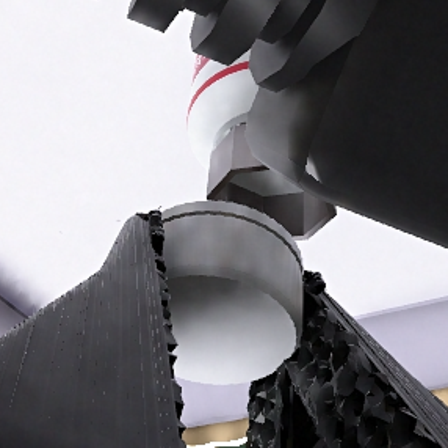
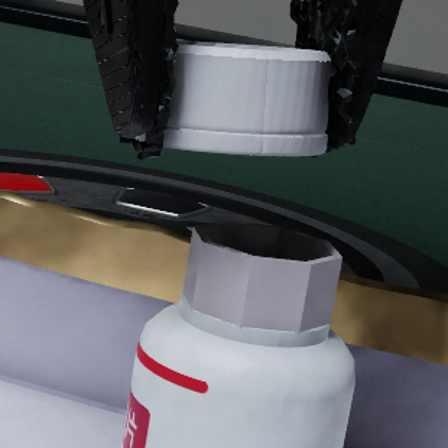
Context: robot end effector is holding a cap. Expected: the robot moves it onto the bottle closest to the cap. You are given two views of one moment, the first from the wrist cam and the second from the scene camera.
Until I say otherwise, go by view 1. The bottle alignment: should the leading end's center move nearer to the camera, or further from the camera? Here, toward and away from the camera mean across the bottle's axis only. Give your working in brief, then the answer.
View 1: leading end at (215,262), bottle at (270,206)
View 2: leading end at (229,146), bottle at (267,241)
Let g be the gap along the axis, d the offset away from view 1's camera, and s the offset to the right in view 1
s ≈ -9.2 mm
In view 1 it looks 10.2 mm out along the axis: 0.78 g + 0.63 d + 0.03 s = 10.2
In view 2 it looks 13.6 mm out along the axis: 0.97 g - 0.17 d + 0.16 s = 13.6
Solving: g = 15.2 mm, d = -2.1 mm
Final answer: further
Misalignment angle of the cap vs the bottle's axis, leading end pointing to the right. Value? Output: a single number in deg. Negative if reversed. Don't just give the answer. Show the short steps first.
Leading end at (215,262)
10 mm back along its center line: (211,307)
If it were straight, that would be at (211,312)
The difference has a component of 0.0 px to the left
At about 6.09 px/mm, that's 0.0 / 6.09 = 0.0 mm
Its rear end leans asin(0.0 / 10) = 0° that way
Final answer: 0
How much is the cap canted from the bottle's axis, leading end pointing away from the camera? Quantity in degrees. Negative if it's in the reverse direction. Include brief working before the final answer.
Leading end at (215,262)
10 mm back along its center line: (211,307)
If it were straight, that would be at (211,312)
The difference has a component of 4.5 px nearer to the camera
At about 3.21 px/mm, that's 4.5 / 3.21 = 1.4 mm
Its rear end leans asin(1.4 / 10) = 8° that way, so its leading end points further from the camera
Final answer: +8
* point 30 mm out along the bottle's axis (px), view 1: (265,351)
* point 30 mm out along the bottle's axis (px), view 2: (299,55)
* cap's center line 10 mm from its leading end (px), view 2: (234,81)
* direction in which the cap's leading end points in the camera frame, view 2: [-0.06, 0.98, 0.19]
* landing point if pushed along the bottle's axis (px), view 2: (214,239)
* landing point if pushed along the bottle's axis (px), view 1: (222,195)
